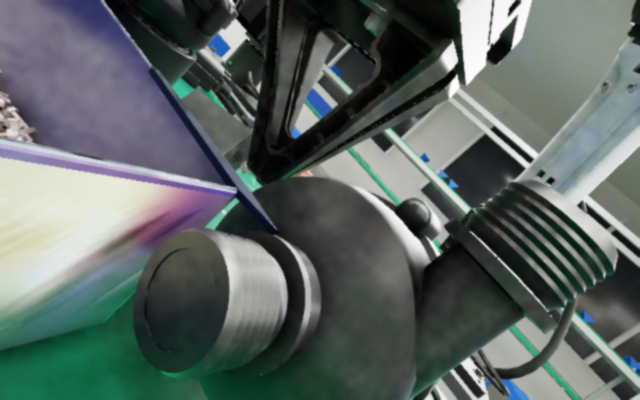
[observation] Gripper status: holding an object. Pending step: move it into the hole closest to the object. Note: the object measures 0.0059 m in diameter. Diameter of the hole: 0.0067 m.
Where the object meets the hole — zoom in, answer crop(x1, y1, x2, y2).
crop(190, 100, 290, 200)
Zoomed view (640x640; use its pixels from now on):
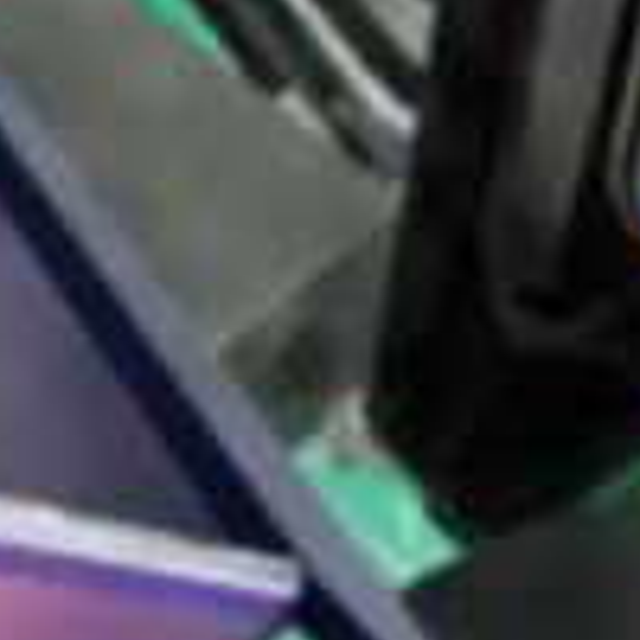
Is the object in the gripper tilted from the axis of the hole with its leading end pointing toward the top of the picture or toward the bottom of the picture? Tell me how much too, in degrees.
3° down
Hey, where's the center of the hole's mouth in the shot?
(309, 358)
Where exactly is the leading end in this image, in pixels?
(337, 413)
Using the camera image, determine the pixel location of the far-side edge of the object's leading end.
(353, 425)
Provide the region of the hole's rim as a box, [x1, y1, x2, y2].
[268, 313, 348, 402]
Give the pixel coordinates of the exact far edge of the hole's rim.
(329, 375)
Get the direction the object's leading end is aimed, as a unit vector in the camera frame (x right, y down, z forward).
[-0.80, -0.57, 0.19]
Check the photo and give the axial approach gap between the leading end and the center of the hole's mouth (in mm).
3.8
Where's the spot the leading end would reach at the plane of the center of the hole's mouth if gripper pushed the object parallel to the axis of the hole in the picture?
(295, 379)
